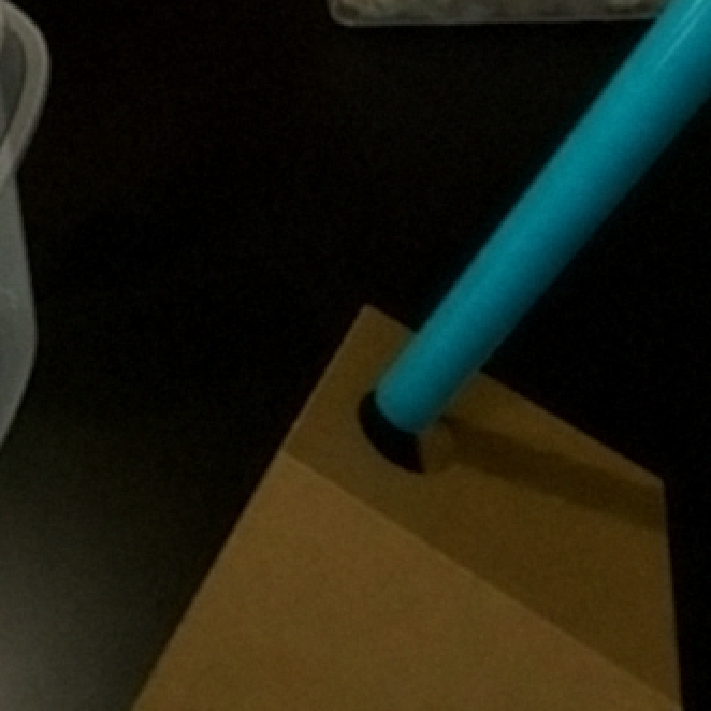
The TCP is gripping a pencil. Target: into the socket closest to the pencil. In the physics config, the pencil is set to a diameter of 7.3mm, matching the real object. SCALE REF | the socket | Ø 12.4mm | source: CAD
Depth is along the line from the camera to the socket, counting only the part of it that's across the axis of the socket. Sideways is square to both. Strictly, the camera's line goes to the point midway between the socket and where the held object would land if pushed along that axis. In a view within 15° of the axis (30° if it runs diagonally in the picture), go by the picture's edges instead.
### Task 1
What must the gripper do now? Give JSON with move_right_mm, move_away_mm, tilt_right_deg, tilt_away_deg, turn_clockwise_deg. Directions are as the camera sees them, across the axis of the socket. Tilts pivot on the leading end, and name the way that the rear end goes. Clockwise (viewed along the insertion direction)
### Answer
{"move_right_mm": 1.7, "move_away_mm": -0.5, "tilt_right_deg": -4, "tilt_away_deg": 0, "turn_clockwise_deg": 0}
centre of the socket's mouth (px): [405, 429]
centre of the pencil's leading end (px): [400, 410]
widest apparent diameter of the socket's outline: 112 px
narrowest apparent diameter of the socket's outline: 67 px
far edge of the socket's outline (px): [422, 403]
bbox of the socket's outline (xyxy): [356, 388, 453, 474]
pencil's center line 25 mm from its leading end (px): [524, 255]
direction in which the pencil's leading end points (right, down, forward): [-0.44, 0.76, 0.47]
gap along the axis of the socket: 1 mm
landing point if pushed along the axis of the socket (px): [395, 418]
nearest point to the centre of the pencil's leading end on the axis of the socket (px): [411, 421]
